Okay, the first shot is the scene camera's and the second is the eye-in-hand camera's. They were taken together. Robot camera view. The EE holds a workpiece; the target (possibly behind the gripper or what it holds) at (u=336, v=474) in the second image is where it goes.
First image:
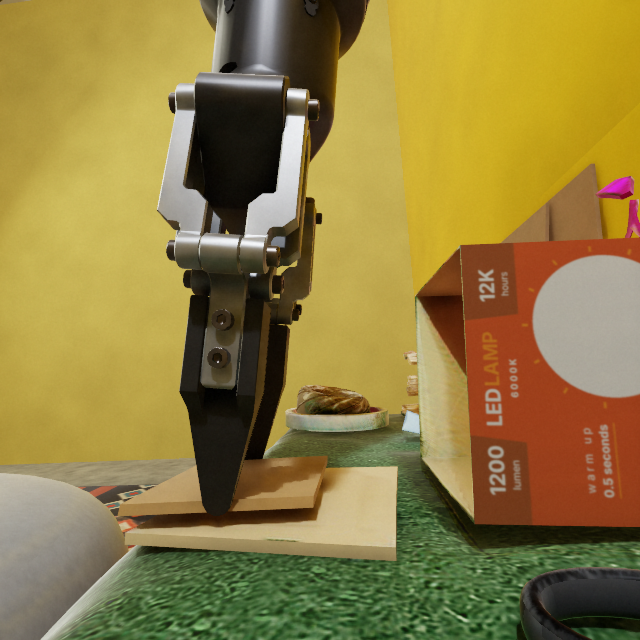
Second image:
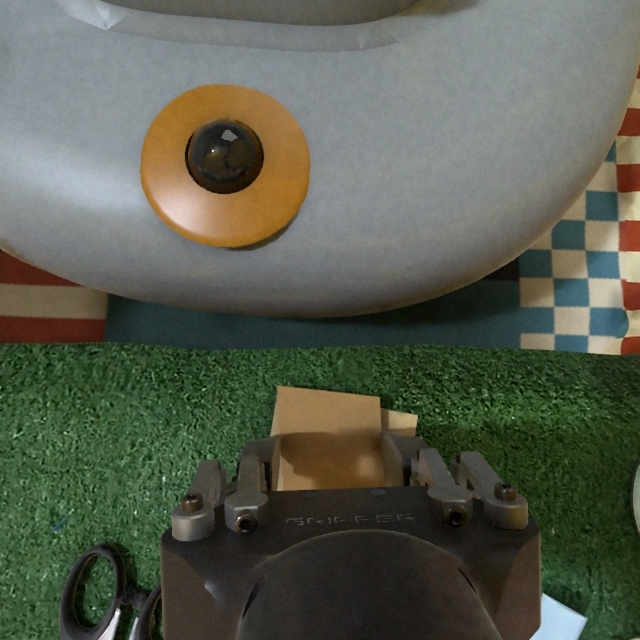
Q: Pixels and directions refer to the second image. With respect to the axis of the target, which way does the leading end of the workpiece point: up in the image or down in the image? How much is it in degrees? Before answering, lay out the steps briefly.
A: Leading end at (329, 443)
10 mm back along its center line: (330, 447)
If it were straight, that would be at (330, 447)
The difference has a component of 0.3 px down in the image
At about 2.16 px/mm, that's 0.3 / 2.16 = 0.1 mm
Its tail end leans asin(0.1 / 10) = 1° that way, so its leading end points up in the image
So: up, 1 degree
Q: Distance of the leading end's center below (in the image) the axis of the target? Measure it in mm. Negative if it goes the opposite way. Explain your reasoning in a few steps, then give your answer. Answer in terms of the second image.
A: Leading end at (329, 443), target at (336, 474)
Gap along the axis ≈ 4.5 mm
Pushed straight on, it lands at (329, 441)
Its miss has a component of 32.5 px up in the image
Scale that way ≈ 2.03 px/mm
Offset = 32.5 / 2.03 = 16.0 mm
So: -16.0
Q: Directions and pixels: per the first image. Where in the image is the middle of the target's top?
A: (290, 493)
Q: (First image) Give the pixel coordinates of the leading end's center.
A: (242, 485)
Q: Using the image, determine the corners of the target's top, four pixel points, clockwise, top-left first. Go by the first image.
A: (124, 534), (237, 467), (398, 466), (396, 545)
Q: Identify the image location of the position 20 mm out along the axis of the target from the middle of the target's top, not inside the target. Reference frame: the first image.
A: (288, 434)
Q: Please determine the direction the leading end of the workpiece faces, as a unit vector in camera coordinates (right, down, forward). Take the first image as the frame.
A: [0.04, 0.99, -0.14]
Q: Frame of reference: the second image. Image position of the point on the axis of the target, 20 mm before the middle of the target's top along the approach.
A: (339, 484)
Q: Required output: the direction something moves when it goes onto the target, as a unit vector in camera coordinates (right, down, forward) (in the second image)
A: [-0.03, 0.09, 1.00]
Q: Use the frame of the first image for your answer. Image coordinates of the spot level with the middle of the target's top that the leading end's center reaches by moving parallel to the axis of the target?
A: (243, 499)
